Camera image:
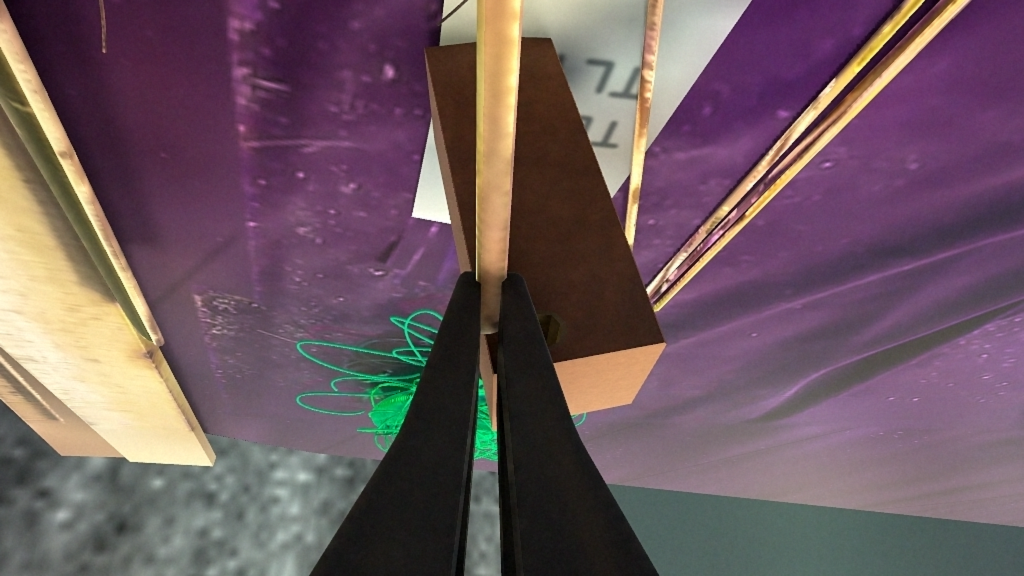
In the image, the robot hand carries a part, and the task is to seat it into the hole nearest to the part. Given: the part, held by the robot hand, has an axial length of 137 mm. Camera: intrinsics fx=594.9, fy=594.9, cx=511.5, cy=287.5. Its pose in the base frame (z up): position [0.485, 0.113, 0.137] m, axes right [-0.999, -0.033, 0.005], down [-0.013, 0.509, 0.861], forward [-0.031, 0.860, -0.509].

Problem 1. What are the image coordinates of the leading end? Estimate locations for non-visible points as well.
[489, 326]
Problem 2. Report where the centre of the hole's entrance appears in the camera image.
[536, 331]
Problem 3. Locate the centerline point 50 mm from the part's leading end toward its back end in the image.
[496, 121]
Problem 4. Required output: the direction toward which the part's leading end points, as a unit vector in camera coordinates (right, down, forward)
[-0.05, 0.50, 0.87]
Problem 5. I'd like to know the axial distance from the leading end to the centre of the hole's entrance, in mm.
3.7 mm
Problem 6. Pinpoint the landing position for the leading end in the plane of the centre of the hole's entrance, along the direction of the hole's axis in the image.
[489, 335]
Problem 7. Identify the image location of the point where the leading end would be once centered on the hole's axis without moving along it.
[537, 322]
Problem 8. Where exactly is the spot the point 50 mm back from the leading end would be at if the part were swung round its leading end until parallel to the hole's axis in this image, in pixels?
[490, 118]
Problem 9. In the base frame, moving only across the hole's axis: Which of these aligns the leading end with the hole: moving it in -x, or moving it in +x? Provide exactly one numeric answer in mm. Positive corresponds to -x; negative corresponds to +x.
+8.6
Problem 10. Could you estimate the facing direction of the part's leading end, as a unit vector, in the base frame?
[0.01, 1.00, -0.01]
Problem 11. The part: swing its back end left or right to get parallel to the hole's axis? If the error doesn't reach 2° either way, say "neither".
neither
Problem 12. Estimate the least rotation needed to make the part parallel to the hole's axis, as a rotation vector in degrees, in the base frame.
[1, 0, 1]
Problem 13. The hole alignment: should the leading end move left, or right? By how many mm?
Right, 8.5 mm
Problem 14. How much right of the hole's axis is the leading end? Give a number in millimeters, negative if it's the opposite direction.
-8.5
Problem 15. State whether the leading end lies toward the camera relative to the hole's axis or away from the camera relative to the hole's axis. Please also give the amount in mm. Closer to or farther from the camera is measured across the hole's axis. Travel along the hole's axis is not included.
Toward, 1.6 mm
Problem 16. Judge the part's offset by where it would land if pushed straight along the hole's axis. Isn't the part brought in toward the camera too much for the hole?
Yes
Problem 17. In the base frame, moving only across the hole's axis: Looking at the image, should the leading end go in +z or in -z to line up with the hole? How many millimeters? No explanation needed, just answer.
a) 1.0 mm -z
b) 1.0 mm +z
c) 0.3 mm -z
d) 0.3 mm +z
a
